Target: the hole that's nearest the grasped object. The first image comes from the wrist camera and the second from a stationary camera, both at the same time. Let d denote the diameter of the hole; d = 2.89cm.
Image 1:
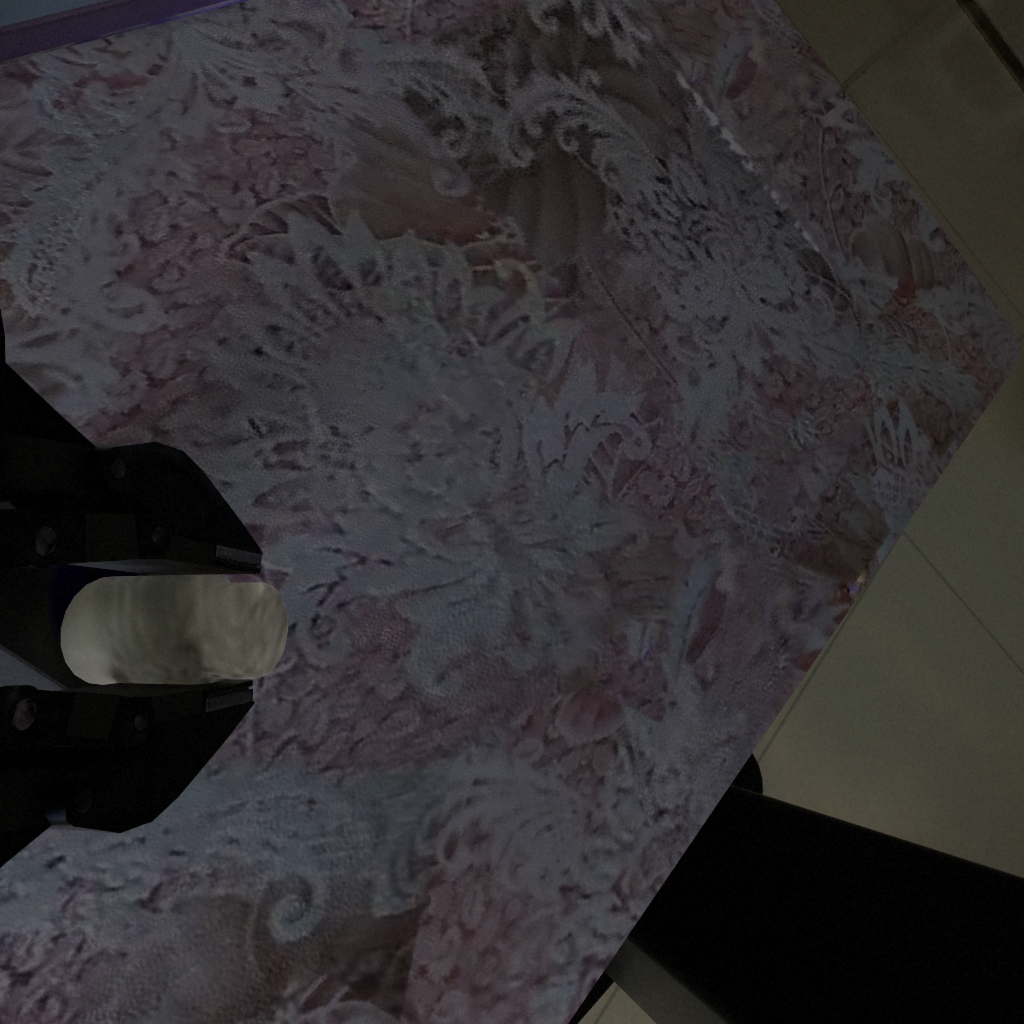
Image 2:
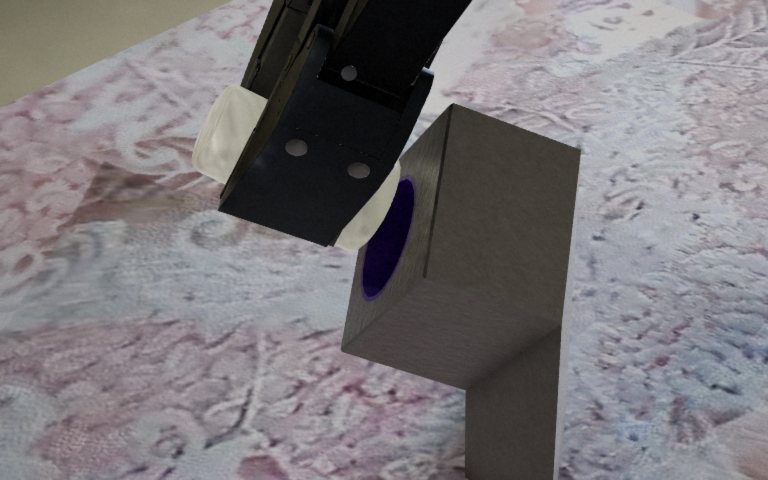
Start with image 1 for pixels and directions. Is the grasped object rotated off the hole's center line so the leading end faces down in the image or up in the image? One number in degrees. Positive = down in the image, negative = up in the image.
-1
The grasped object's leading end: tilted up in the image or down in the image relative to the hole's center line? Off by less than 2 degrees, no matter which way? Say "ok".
ok
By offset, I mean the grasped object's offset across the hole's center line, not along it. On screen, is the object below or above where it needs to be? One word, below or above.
below
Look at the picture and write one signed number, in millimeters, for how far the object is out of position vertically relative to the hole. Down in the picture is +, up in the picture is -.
+9 mm
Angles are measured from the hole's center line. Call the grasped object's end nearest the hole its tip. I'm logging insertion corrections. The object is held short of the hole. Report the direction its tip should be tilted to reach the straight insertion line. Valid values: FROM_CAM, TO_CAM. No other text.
TO_CAM
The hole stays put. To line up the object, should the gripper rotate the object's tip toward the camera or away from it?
Rotate the tip 7° toward the camera.
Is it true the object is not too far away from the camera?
Yes
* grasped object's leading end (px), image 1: (103, 629)
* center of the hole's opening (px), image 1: (98, 595)
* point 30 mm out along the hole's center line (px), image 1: (212, 590)
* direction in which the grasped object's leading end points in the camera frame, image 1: [-0.98, 0.04, 0.21]
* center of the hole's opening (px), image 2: (387, 237)
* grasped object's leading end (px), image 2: (375, 203)
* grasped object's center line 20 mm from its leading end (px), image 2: (302, 168)
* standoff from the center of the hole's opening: 4 mm
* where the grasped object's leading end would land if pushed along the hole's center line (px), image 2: (390, 209)
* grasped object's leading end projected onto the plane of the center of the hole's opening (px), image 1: (88, 630)
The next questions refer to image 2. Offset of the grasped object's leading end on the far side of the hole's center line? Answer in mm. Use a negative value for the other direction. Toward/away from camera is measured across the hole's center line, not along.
6
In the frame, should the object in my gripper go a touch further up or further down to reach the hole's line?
down
